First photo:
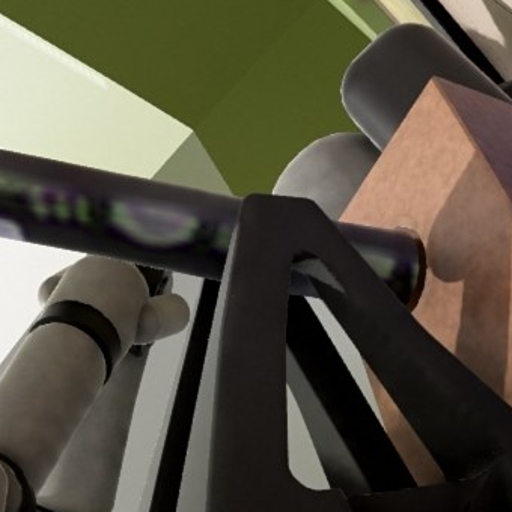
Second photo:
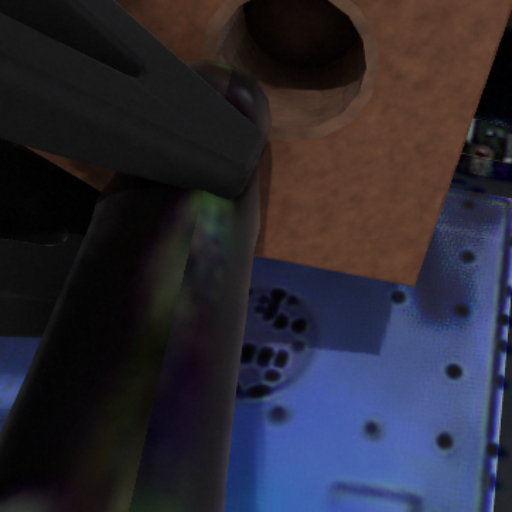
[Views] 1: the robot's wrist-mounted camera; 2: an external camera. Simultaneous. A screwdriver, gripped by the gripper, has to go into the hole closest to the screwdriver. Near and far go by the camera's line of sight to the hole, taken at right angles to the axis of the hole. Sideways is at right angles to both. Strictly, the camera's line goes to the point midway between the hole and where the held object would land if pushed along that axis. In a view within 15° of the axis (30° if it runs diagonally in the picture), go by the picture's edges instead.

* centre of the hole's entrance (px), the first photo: (396, 274)
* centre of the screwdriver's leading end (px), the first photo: (400, 275)
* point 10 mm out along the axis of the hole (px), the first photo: (360, 268)
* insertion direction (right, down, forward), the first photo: [0.85, 0.11, 0.52]
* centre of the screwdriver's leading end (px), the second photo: (207, 116)
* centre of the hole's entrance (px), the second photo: (292, 61)
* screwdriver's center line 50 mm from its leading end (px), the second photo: (155, 312)
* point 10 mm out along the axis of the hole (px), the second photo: (287, 81)
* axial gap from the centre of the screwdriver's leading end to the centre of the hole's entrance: 8.2 mm
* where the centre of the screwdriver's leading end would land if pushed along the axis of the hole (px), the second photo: (216, 97)
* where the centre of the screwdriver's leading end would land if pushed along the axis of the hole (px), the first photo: (430, 280)
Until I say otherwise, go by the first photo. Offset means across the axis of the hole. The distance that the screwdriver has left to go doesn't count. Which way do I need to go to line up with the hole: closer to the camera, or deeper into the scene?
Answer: Deeper into the scene.
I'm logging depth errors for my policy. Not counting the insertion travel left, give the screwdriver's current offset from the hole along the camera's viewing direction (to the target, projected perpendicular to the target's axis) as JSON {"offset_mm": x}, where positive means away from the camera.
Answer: {"offset_mm": -13.5}
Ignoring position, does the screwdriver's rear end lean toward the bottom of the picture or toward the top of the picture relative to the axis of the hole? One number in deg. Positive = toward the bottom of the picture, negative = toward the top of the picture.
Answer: -2
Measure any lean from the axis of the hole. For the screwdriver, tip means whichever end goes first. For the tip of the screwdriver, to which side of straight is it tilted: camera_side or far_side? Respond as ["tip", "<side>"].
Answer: ["tip", "camera_side"]
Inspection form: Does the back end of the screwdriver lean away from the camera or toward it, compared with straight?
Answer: The back end leans 3° away from the camera.
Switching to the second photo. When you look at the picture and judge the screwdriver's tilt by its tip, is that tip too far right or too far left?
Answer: The tip is too far left.
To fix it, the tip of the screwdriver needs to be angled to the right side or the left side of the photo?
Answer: It needs to be angled to the right side.
